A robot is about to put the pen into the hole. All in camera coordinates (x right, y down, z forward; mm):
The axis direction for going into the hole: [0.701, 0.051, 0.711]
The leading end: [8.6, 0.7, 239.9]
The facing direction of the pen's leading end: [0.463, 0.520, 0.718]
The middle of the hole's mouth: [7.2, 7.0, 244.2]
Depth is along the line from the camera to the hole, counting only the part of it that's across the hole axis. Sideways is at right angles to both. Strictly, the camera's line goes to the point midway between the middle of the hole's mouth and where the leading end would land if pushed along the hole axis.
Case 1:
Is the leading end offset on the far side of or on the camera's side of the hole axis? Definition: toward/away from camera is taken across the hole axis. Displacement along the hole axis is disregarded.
camera's side

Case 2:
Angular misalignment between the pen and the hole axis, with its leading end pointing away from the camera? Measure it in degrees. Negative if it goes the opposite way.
10.5

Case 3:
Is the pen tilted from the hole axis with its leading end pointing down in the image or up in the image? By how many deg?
28.8 degrees down

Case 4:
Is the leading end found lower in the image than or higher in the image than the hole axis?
higher
